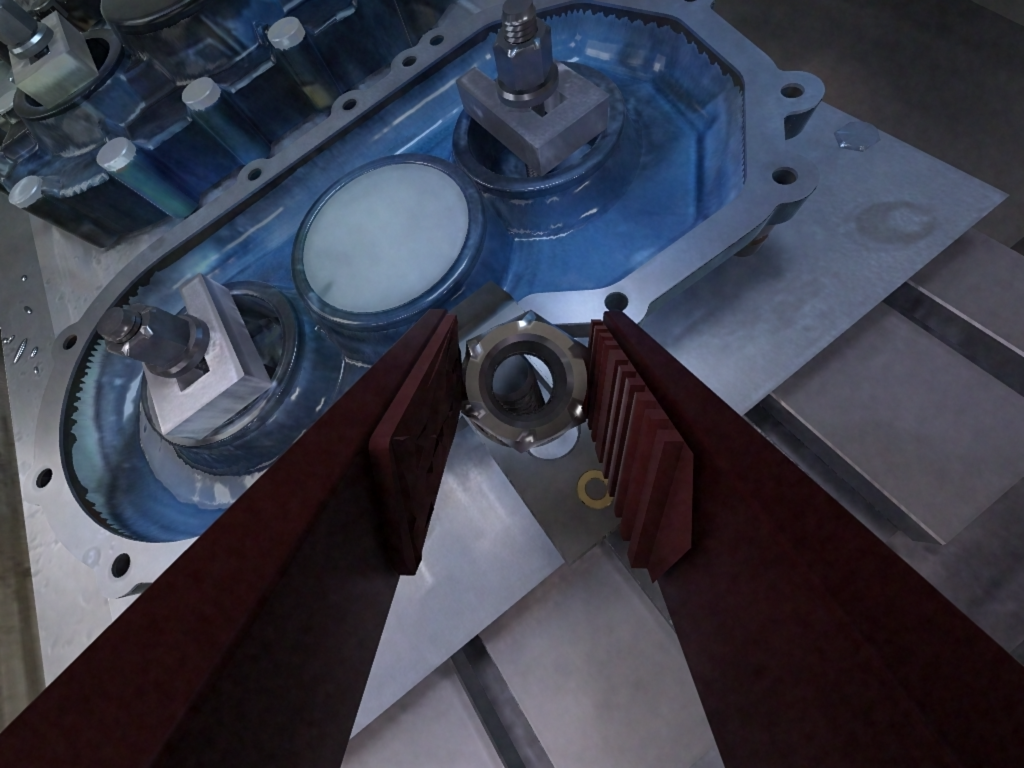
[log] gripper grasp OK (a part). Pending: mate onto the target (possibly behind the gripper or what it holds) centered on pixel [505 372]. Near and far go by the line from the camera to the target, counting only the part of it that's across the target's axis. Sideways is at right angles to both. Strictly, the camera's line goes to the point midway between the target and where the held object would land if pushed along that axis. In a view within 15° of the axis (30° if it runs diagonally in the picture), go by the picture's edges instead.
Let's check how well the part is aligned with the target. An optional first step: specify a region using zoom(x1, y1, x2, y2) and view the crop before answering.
zoom(440, 280, 640, 480)
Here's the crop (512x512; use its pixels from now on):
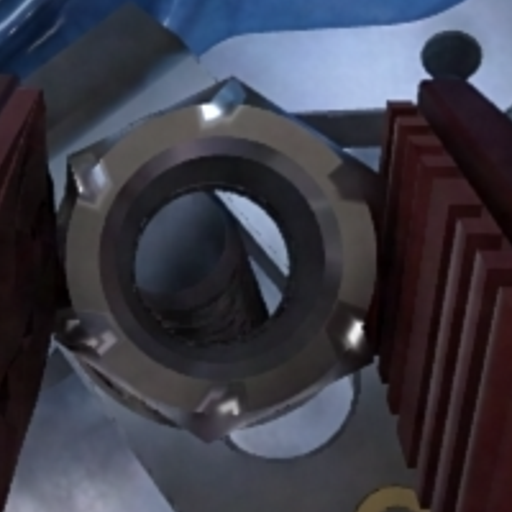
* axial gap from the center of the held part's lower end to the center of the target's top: 5.6 mm
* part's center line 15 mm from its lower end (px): (216, 262)
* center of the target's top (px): (168, 237)
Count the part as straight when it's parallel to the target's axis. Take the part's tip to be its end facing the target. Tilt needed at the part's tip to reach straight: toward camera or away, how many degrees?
Toward, 19°
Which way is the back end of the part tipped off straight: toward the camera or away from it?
The back end is tipped toward the camera.
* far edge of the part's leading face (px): (133, 126)
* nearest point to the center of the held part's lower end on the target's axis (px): (157, 219)
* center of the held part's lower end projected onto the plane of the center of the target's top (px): (219, 283)
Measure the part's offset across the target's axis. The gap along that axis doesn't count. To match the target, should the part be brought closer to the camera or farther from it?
Farther
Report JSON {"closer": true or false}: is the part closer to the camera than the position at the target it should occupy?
{"closer": true}
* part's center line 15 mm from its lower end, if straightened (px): (184, 213)
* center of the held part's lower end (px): (211, 267)
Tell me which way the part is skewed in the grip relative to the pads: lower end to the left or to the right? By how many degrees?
0°
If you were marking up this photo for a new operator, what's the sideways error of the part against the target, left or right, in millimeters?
Right, 2.4 mm
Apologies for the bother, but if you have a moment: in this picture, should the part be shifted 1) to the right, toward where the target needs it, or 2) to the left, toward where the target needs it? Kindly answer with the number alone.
2
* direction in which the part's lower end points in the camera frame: [0.00, 0.03, 1.00]
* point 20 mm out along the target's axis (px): (122, 162)
